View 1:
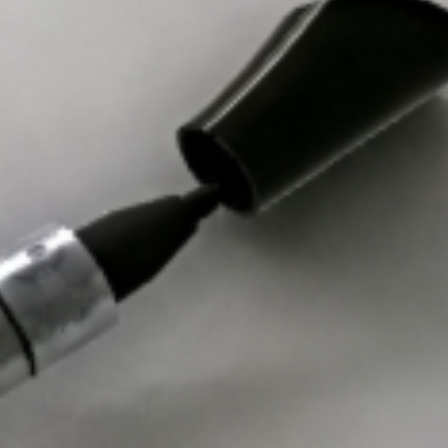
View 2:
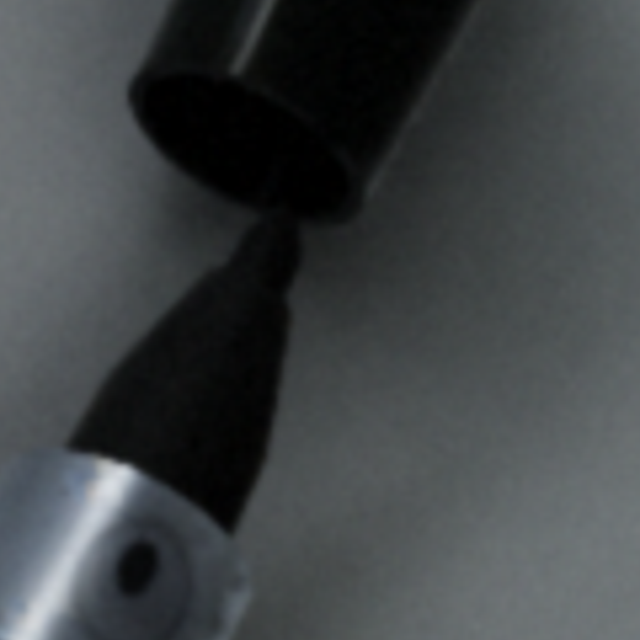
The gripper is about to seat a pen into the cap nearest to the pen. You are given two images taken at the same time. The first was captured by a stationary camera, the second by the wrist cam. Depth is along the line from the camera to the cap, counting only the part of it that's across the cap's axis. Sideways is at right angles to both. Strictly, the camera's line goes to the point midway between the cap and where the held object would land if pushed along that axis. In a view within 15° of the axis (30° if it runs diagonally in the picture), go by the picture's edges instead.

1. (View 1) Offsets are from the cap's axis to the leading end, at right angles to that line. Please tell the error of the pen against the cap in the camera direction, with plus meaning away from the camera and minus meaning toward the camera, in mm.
-3 mm

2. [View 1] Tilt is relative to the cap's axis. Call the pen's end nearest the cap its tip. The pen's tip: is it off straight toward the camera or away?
Away, by 5°.

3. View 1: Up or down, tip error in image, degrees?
Down 5°

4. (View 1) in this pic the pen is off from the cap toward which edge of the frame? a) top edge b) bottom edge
b

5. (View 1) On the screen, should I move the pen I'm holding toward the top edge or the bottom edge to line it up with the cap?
top
